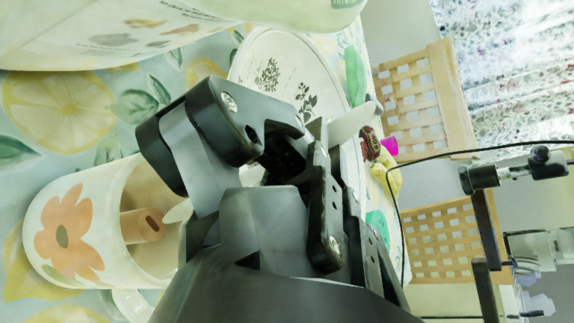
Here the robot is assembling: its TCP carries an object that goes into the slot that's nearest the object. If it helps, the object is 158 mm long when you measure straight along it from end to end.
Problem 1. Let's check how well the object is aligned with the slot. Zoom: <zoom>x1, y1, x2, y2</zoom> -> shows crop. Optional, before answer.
<zoom>110, 160, 210, 260</zoom>
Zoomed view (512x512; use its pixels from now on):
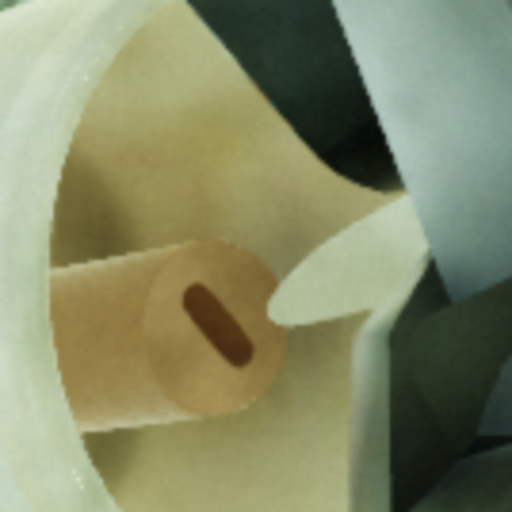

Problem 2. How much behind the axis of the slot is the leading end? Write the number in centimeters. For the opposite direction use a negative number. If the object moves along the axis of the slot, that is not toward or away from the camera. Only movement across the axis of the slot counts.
0.0

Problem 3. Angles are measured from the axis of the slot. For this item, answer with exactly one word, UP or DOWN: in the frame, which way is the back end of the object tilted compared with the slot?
UP

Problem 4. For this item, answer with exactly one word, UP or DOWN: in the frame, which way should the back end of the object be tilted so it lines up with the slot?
DOWN

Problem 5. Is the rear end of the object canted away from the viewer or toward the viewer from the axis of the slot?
Away
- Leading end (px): (271, 316)
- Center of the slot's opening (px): (218, 326)
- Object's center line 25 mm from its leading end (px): (405, 246)
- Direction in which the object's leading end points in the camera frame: [-0.81, 0.42, 0.41]
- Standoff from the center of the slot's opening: 1.0 cm
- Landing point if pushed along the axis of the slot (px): (220, 324)
